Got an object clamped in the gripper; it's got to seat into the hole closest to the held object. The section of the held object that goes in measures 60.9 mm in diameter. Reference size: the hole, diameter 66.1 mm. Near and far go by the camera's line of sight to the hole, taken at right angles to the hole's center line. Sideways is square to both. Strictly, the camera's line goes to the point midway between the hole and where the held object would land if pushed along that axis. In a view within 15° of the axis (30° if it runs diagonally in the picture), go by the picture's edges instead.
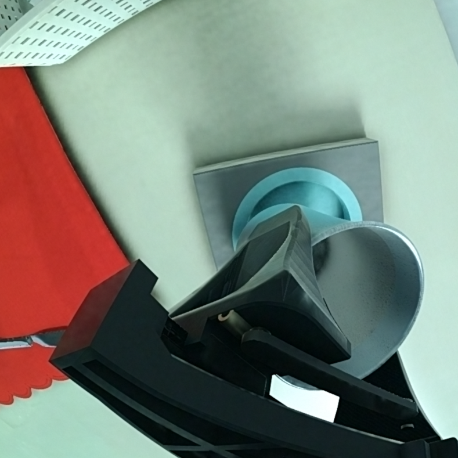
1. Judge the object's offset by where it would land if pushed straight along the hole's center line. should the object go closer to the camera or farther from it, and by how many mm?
closer to the camera, 2.4 mm
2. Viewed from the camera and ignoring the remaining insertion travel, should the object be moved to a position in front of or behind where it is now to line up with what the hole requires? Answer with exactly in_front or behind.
in_front
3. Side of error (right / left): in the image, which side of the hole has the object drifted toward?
Left
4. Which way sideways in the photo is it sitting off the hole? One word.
left
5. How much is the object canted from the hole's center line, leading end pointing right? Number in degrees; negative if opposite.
-12
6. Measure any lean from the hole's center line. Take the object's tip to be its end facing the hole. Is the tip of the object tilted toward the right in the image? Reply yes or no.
no
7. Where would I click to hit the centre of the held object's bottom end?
[282, 252]
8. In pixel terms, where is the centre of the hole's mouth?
[299, 234]
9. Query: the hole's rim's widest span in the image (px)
108 px
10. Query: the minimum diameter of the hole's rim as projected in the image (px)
98 px
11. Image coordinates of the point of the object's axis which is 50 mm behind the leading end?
[320, 287]
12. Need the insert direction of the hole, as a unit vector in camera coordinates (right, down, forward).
[-0.25, -0.33, 0.91]
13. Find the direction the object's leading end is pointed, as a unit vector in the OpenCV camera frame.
[-0.43, -0.25, 0.87]
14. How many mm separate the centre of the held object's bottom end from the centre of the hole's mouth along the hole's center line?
7.4 mm
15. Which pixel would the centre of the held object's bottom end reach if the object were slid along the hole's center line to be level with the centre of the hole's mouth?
[280, 247]
